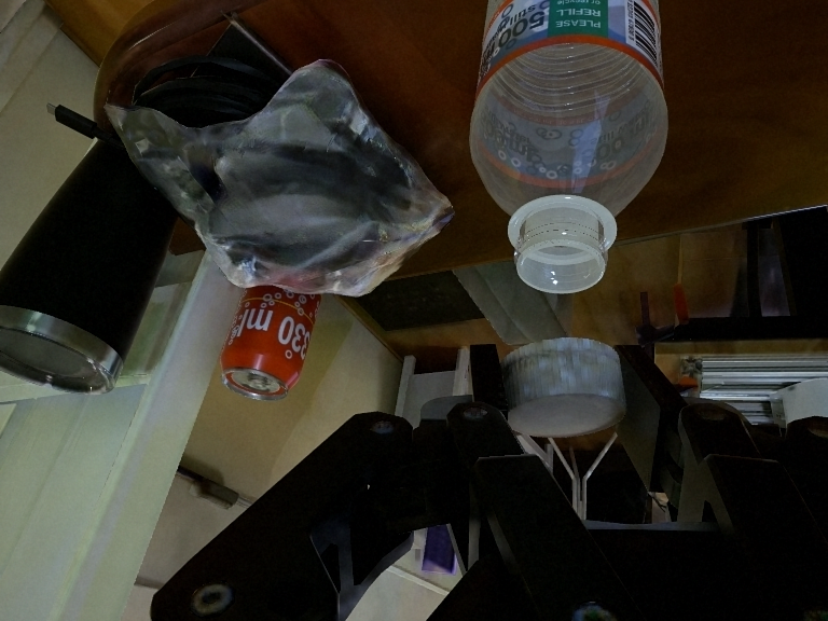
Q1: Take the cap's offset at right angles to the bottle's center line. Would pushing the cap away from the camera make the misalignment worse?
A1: No
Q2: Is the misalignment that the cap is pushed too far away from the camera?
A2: No
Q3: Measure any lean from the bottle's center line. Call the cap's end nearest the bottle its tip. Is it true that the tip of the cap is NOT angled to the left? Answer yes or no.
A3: no
